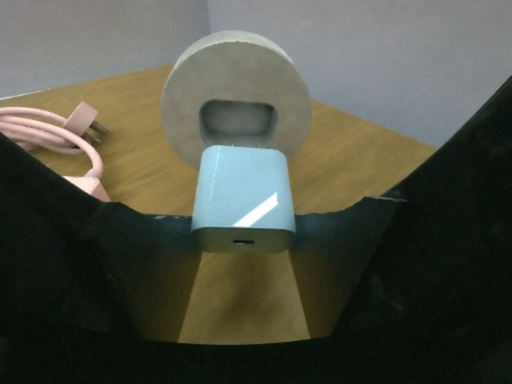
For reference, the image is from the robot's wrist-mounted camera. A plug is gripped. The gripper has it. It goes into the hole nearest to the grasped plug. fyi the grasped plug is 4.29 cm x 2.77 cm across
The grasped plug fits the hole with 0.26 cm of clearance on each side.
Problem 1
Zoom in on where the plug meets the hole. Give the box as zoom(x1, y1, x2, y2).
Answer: zoom(100, 40, 330, 270)
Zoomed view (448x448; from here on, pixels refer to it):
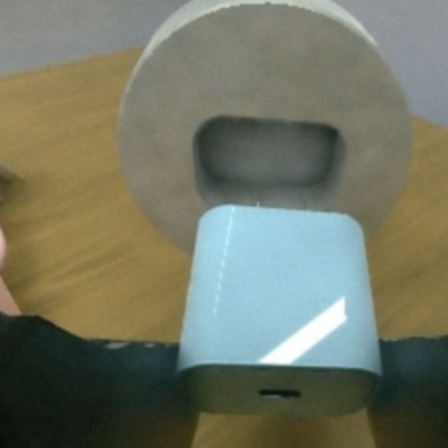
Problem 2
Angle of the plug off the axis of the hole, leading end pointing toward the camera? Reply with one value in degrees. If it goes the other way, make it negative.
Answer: 10
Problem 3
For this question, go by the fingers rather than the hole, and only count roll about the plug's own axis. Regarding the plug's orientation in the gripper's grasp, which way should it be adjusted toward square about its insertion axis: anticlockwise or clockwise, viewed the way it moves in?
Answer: Anticlockwise
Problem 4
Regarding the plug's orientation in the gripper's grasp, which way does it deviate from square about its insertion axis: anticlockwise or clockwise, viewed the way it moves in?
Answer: Clockwise
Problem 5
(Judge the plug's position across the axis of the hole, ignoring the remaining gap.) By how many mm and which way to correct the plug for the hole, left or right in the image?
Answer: 2.2 mm left
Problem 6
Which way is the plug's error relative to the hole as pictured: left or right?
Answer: Right
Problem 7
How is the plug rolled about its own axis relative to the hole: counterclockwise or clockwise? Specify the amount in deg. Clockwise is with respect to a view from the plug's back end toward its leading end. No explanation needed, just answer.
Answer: 0 degrees
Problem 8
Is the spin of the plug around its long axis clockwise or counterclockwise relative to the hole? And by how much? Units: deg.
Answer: 0 degrees
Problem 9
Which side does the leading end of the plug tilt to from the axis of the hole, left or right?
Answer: right
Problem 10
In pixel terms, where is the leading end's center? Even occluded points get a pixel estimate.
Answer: (280, 204)
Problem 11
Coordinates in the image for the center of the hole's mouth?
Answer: (270, 169)
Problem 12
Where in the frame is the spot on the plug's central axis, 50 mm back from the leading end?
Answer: (279, 358)
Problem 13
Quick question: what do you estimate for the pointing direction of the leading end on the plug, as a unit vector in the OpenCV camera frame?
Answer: [-0.03, -0.82, 0.57]
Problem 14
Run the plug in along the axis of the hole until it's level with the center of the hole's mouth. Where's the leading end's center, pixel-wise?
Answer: (277, 170)
